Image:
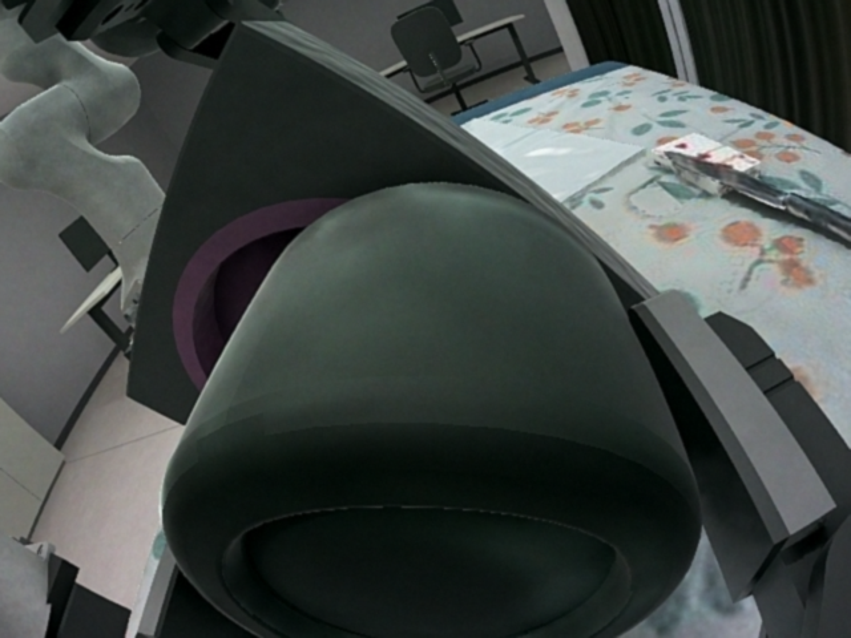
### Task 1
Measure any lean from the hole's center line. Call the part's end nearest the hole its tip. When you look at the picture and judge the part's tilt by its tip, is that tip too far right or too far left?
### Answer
The tip is too far right.
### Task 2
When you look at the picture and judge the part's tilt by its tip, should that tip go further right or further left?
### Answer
The tip should go further left.
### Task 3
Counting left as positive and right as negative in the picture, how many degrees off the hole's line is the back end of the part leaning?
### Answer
4°
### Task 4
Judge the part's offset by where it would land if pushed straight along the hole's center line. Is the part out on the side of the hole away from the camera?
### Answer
No
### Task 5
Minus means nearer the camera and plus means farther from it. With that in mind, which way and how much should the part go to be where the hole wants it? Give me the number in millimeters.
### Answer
+14.8 mm
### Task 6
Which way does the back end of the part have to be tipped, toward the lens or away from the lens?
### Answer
Away from the lens
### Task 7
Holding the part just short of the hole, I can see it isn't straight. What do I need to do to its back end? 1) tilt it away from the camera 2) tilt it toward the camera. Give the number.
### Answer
1
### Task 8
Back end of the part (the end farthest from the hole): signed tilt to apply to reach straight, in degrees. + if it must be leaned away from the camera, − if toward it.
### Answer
11°
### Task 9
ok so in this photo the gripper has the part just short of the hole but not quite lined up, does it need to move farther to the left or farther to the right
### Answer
farther to the left
